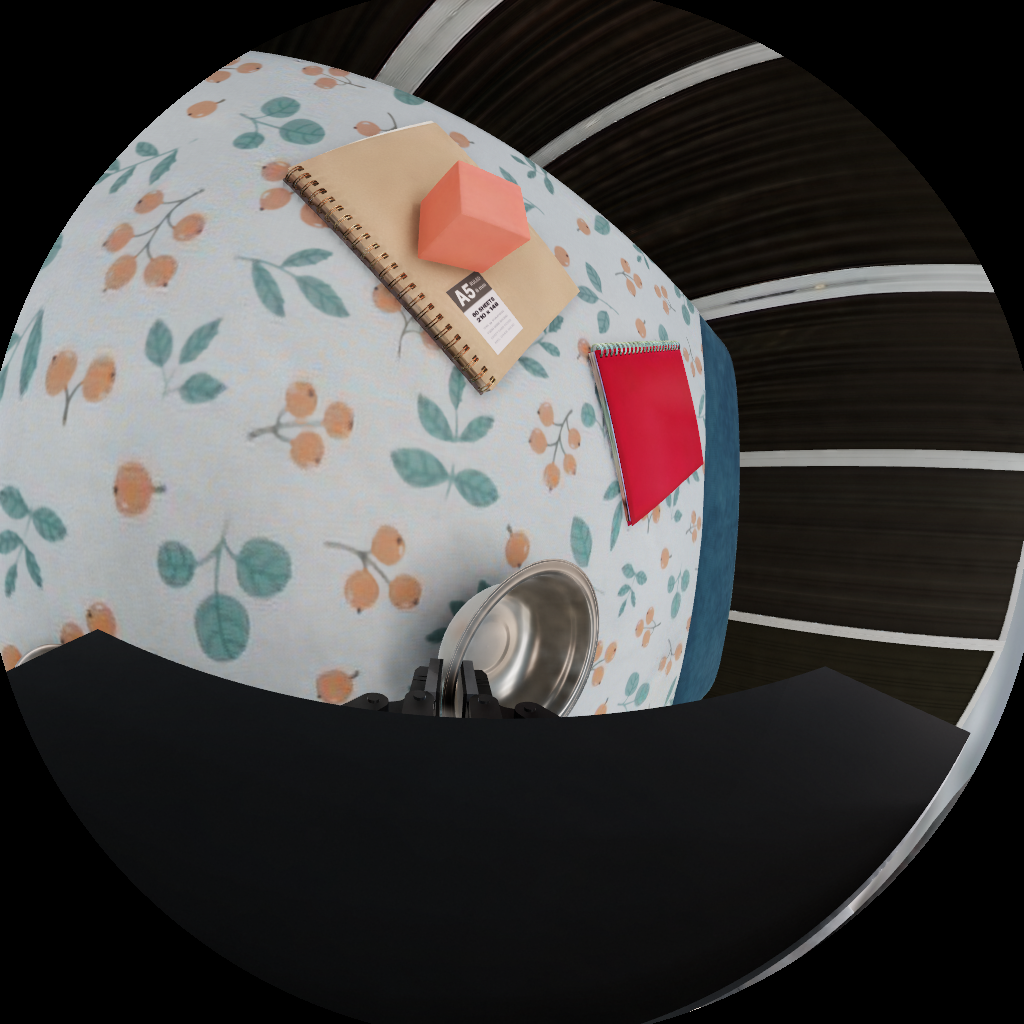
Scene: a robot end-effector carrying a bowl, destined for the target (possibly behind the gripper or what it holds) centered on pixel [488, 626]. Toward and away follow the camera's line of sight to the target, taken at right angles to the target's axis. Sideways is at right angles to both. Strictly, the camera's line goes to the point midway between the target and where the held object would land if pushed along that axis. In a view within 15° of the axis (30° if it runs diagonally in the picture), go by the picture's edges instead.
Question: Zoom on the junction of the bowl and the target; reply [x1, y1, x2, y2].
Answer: [170, 290, 660, 780]
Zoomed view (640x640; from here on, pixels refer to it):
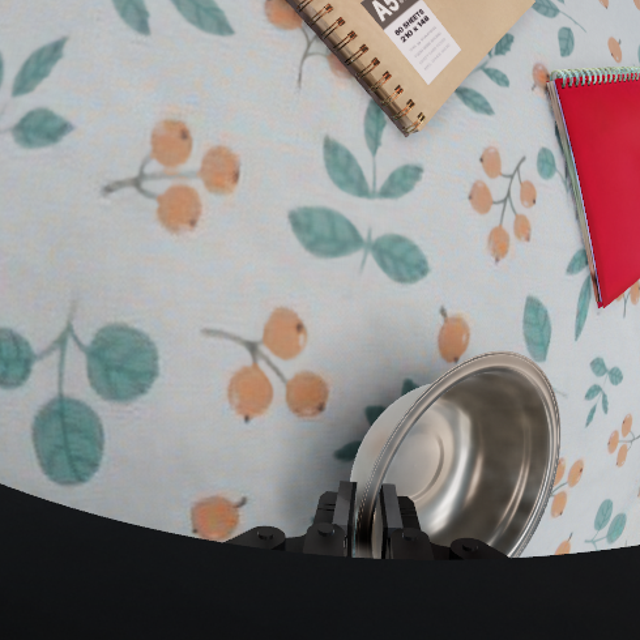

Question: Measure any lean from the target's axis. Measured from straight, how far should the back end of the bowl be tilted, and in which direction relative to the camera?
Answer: 6.1°, toward the camera

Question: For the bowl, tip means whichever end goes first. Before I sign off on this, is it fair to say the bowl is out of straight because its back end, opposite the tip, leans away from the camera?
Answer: Yes

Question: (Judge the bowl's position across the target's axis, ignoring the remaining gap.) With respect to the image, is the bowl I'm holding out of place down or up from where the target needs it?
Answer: down

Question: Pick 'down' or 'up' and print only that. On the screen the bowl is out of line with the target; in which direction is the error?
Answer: down

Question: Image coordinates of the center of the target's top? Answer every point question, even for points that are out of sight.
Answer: (415, 439)

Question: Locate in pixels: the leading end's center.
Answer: (411, 464)

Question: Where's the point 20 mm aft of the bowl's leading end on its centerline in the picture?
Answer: (439, 478)

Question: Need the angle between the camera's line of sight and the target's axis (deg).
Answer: 40.8

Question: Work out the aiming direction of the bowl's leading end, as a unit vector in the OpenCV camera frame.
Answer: [-0.71, -0.08, 0.70]

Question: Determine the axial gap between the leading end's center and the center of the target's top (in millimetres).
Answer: 6

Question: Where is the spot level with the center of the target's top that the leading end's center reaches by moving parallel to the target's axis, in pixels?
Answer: (404, 460)

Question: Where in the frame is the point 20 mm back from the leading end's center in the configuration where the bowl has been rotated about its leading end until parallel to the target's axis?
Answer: (437, 477)
